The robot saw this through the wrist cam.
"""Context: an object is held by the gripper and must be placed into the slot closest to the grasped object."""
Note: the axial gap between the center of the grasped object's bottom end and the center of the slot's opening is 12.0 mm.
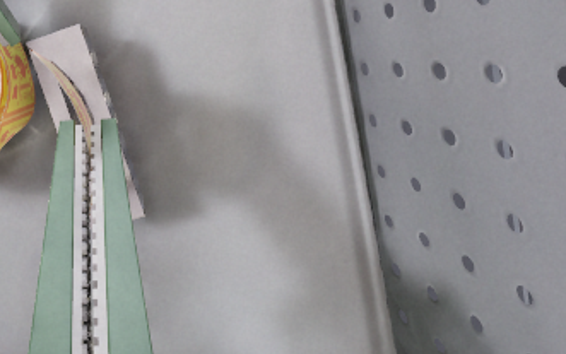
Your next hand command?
Swing the object's tail end 5 deg toward the bottom of the picture, pivoting on its leading end. Then slide it straight in.
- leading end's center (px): (81, 121)
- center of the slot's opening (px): (82, 119)
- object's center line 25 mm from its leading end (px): (76, 125)
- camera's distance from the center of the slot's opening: 20.0 cm
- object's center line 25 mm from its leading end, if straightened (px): (74, 132)
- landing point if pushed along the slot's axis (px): (83, 117)
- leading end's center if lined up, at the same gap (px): (80, 123)
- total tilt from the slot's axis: 5 deg
